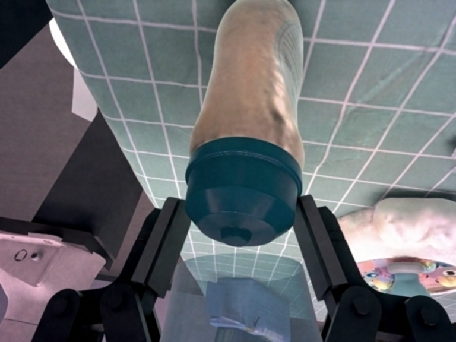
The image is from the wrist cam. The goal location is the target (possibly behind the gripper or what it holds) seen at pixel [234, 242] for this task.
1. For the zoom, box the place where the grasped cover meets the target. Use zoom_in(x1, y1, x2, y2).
zoom_in(100, 112, 330, 342)
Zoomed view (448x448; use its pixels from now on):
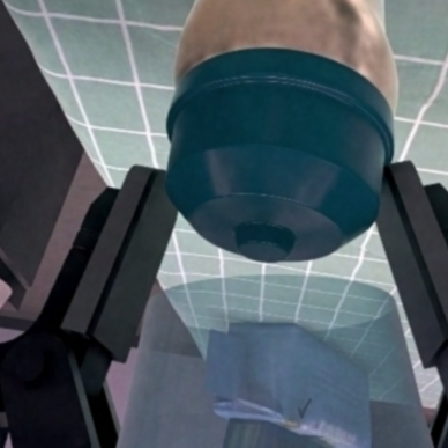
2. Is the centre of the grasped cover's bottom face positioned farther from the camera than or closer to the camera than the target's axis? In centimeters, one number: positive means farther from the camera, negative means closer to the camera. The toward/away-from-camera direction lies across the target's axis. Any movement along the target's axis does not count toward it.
0.93
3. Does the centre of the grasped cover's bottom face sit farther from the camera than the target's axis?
Yes
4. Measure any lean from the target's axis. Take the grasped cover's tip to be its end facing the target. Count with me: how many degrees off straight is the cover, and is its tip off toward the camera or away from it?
4 degrees, toward the camera.
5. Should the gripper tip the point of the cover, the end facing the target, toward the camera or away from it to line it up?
Away from it
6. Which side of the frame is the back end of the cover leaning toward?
Right
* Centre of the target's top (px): (261, 253)
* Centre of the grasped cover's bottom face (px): (270, 308)
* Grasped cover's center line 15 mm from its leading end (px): (272, 394)
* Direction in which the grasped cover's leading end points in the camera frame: [0.00, -0.85, 0.52]
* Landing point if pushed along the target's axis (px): (275, 273)
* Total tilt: 10°
